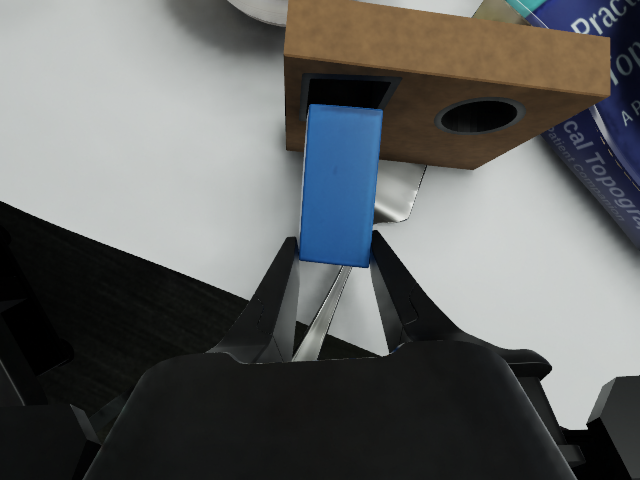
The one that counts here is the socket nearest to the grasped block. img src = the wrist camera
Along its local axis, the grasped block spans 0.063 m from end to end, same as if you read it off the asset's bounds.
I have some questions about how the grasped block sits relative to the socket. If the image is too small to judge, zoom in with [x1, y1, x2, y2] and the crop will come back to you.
[200, 20, 460, 280]
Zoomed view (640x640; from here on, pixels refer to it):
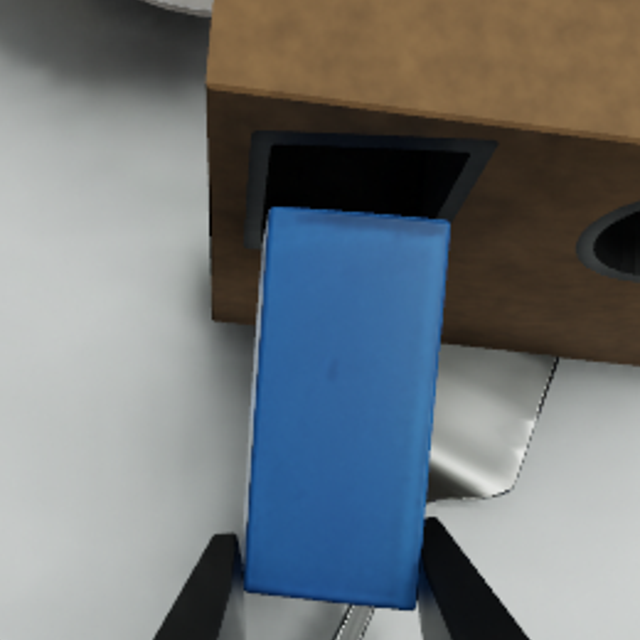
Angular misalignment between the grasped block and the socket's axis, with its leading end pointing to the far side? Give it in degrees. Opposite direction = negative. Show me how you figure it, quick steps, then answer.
If it were straight, the grasped block would be seen about 64° from end-on
It's seen about 76° from end-on
Its rear end leans 76 - 64 = 12° to the far side, so its leading end points to the near side
Answer: -12
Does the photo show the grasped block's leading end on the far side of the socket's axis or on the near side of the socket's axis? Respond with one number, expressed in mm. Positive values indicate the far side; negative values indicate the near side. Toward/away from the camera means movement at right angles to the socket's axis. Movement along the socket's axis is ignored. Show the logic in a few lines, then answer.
Leading end at [346, 233], socket at [352, 202]
Gap along the axis ≈ 4.4 mm
Pushed straight in, it lands at [348, 210]
Its miss has a component of 8.2 px to the far side
Scale that way ≈ 2.8 px/mm
Offset = 8.2 / 2.8 = 2.9 mm
Answer: 2.9
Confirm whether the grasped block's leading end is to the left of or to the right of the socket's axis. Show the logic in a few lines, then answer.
Leading end at [346, 233], socket at [352, 202]
Gap along the axis ≈ 4.4 mm
Pushed straight in, it lands at [348, 210]
Its miss has a component of 4.2 px left
Scale that way ≈ 5.7 px/mm
Offset = 4.2 / 5.7 = 0.7 mm
Answer: left
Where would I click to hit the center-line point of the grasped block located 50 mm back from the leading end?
[322, 515]
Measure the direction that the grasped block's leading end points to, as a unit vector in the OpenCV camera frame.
[0.08, -0.99, -0.11]
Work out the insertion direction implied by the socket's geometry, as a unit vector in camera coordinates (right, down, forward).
[0.08, -0.99, 0.09]
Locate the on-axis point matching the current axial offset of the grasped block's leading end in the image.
[351, 226]
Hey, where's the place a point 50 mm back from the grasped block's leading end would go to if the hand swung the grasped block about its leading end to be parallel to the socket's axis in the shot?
[325, 513]
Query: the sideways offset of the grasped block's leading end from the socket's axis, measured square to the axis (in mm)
3.0 mm
